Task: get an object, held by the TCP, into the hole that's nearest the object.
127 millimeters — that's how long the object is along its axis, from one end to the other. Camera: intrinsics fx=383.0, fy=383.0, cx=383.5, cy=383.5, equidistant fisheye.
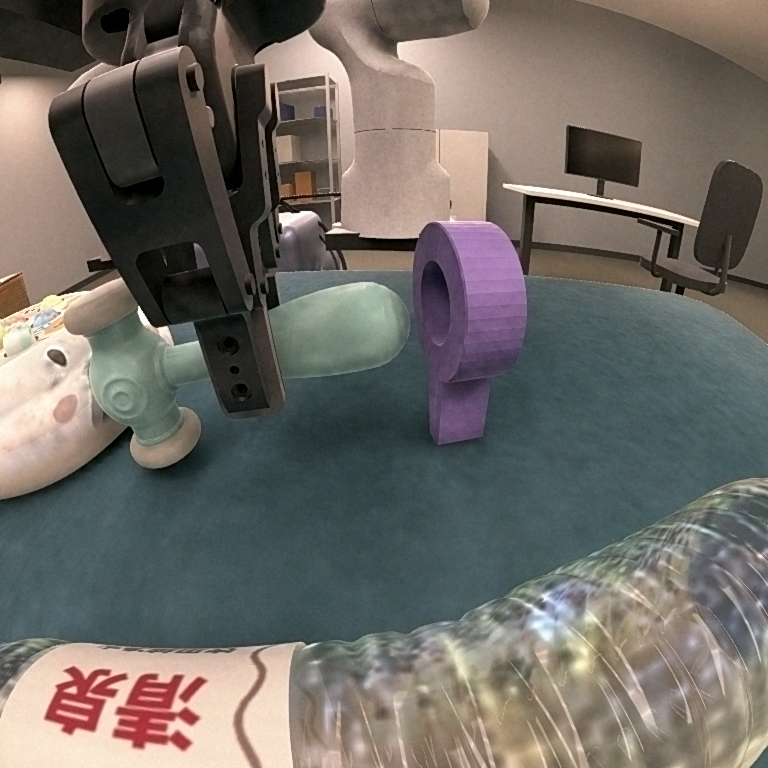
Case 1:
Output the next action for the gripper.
Tilt the object's tail end 5° toward the top of the picture and 4° to the near side, pivoting on its leading end. Shift the object 4.2 mm toward the top of the picture and 1.2 mm to the near side. Then slide it straight in.
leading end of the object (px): (409, 316)
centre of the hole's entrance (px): (434, 302)
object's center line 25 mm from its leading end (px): (340, 329)
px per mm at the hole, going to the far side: 0.9
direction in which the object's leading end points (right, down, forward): [0.98, -0.20, 0.08]
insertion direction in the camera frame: [0.98, -0.13, 0.16]
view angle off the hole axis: 72°
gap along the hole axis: 9.5 mm
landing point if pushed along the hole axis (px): (434, 314)
